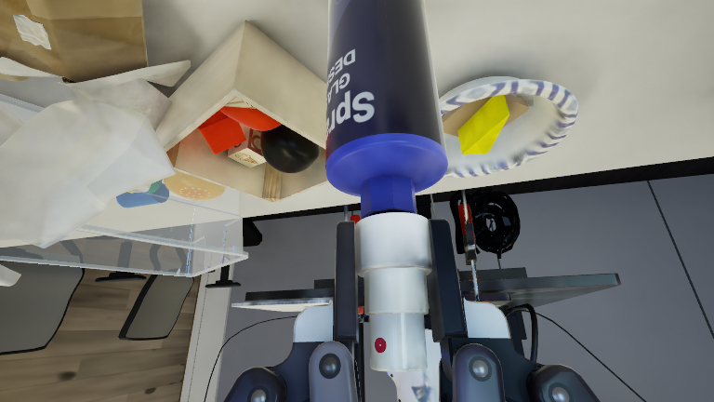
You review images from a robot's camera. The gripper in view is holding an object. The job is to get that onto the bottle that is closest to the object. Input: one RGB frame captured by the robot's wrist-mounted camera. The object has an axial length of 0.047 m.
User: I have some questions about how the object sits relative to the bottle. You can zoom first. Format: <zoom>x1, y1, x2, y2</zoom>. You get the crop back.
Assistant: <zoom>290, 112, 580, 402</zoom>
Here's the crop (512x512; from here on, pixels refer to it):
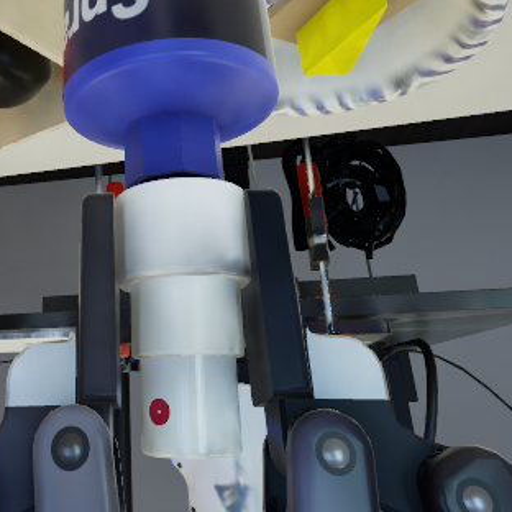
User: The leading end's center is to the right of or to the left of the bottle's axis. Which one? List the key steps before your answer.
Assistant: Leading end at (179, 200), bottle at (175, 187)
Gap along the axis ≈ 5.3 mm
Pushed straight on, it lands at (178, 176)
Its miss has a component of 3.3 px right
Scale that way ≈ 4.58 px/mm
Offset = 3.3 / 4.58 = 0.7 mm
=> right
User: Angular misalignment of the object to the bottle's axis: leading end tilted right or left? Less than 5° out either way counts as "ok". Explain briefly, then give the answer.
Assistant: Leading end at (179, 200)
30 mm back along its center line: (189, 351)
If it were straight, that would be at (189, 351)
The difference has a component of 0.7 px left
At about 5.35 px/mm, that's 0.7 / 5.35 = 0.1 mm
Its rear end leans asin(0.1 / 30) = 0° that way
=> ok
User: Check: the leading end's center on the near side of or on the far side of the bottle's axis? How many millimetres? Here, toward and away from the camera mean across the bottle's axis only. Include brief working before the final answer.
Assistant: Leading end at (179, 200), bottle at (175, 187)
Gap along the axis ≈ 5.3 mm
Pushed straight on, it lands at (178, 176)
Its miss has a component of 10.7 px to the near side
Scale that way ≈ 1.54 px/mm
Offset = 10.7 / 1.54 = 6.9 mm
=> near side, 6.9 mm
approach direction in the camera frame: [-0.02, -0.92, 0.38]
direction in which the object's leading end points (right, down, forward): [-0.01, -0.92, 0.40]
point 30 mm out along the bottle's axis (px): (184, 326)
